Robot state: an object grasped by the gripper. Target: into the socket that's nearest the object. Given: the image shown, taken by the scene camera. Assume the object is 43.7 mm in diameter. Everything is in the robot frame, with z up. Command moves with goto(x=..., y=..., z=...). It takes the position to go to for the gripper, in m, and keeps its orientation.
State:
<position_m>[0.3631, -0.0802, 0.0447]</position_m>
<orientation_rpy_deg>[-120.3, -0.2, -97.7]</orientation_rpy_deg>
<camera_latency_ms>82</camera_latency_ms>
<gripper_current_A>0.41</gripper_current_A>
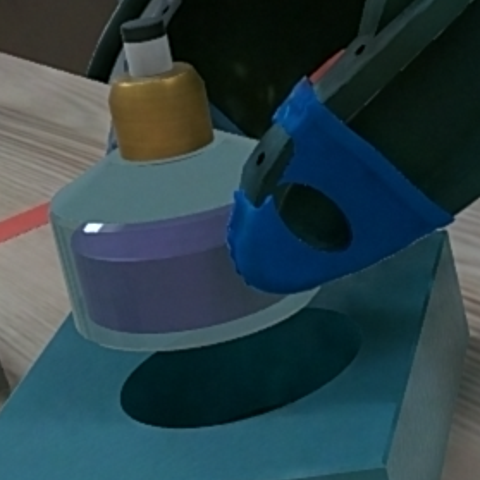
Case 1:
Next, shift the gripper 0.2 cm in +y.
goto(x=0.3631, y=-0.0782, z=0.0447)
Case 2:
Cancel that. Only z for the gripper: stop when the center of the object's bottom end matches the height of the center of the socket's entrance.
goto(x=0.3631, y=-0.0802, z=0.0309)
